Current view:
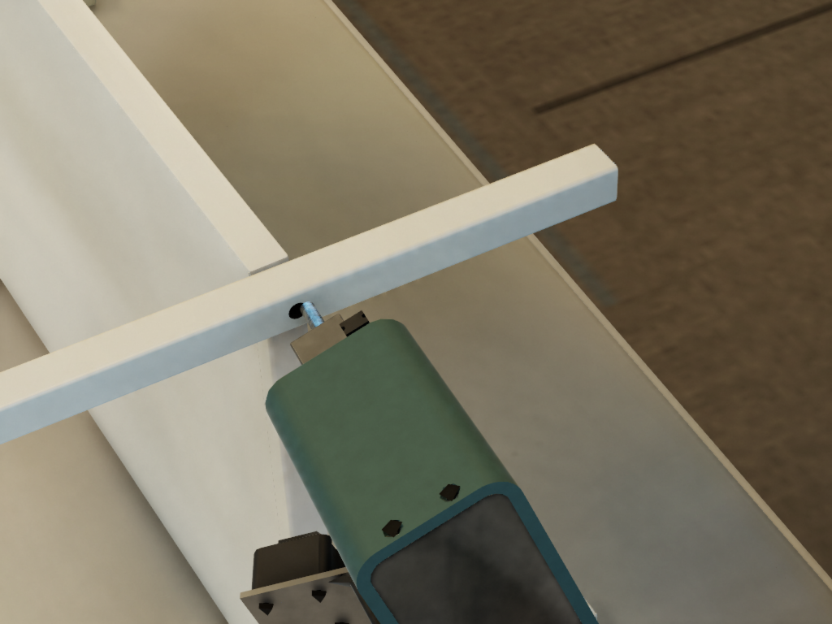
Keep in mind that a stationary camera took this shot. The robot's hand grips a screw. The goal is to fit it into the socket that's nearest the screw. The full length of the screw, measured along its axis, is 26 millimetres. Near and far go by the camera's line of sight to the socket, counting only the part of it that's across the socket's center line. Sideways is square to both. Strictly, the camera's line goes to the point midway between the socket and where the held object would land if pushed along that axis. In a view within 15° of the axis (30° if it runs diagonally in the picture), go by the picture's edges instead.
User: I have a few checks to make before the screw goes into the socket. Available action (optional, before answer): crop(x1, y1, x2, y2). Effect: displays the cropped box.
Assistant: crop(240, 250, 340, 350)
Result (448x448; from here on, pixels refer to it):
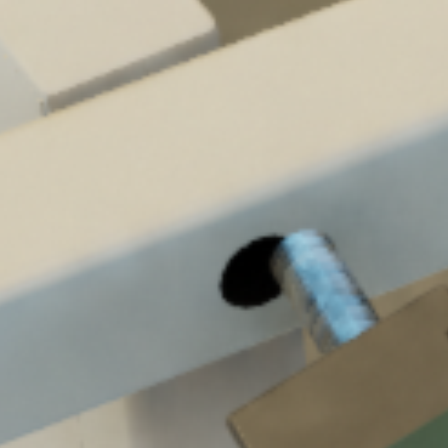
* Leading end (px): [299, 253]
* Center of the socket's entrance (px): [260, 271]
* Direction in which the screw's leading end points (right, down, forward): [-0.38, -0.56, 0.74]
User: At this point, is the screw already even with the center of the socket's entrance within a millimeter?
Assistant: Yes
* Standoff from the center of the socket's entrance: 0.6 mm
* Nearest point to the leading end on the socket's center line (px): [264, 276]
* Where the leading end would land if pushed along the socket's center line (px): [295, 248]
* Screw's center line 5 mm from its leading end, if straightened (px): [332, 295]
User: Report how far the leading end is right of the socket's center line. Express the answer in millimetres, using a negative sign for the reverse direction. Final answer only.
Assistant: 3.0
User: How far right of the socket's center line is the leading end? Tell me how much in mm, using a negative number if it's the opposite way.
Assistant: 3.0
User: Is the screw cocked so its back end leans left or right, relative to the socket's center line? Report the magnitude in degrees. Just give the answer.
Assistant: Left, 5 deg
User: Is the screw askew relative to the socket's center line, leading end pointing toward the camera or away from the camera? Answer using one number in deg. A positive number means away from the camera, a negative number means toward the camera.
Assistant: 8
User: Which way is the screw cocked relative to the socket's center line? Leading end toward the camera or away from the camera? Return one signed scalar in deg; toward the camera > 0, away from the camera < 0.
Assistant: -8
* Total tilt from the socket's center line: 9 deg
